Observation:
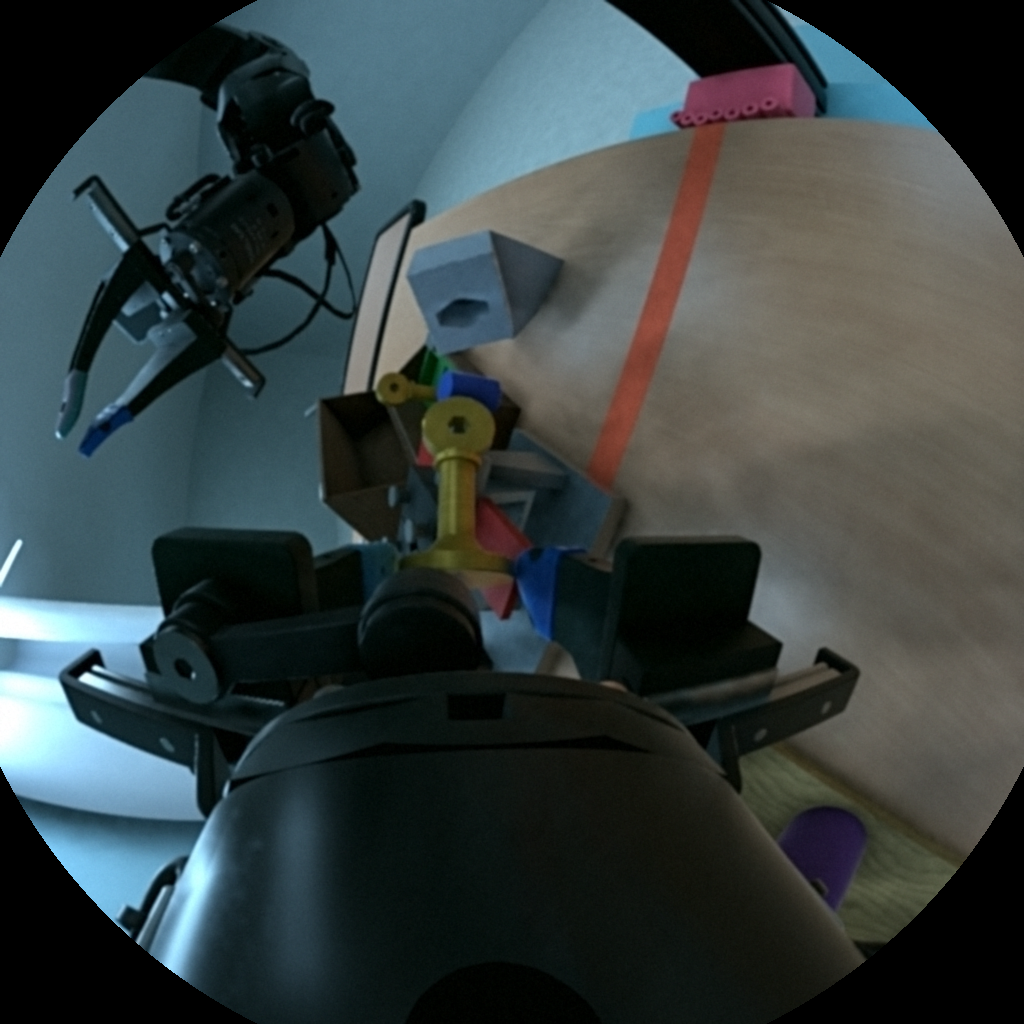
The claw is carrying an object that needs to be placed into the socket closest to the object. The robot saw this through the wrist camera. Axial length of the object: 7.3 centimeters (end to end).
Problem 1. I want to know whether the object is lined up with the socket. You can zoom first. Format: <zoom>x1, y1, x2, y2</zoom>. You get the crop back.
<zoom>310, 200, 690, 580</zoom>
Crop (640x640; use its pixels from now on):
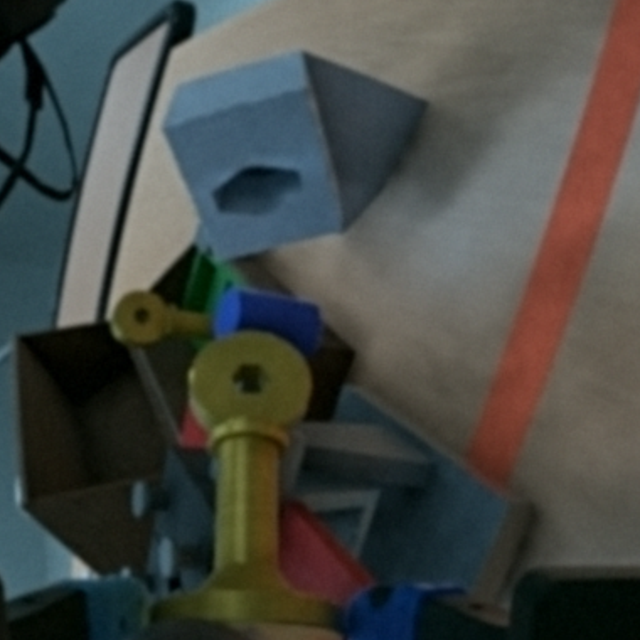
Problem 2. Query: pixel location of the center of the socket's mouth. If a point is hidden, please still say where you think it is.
(257, 191)
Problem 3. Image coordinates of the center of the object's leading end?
(251, 339)
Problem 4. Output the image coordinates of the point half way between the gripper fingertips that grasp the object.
(249, 623)
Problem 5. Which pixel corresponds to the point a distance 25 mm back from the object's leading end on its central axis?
(248, 429)
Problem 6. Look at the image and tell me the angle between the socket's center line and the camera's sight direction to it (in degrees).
28°
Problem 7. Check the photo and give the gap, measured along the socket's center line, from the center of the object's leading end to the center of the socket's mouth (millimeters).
76 mm
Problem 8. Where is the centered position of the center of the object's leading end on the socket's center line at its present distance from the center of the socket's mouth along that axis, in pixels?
(253, 339)
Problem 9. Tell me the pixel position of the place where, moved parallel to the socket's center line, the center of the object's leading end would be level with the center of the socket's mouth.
(256, 191)
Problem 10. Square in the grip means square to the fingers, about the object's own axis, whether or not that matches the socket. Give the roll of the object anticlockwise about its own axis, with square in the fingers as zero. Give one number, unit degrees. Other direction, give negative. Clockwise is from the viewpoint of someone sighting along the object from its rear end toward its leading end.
-3
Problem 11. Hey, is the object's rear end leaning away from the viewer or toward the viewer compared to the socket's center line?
away
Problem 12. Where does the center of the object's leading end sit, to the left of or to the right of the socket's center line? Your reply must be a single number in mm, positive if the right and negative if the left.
0
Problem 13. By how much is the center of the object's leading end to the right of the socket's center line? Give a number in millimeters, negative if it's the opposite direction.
0
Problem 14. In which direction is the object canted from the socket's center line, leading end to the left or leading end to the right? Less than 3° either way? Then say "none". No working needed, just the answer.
none
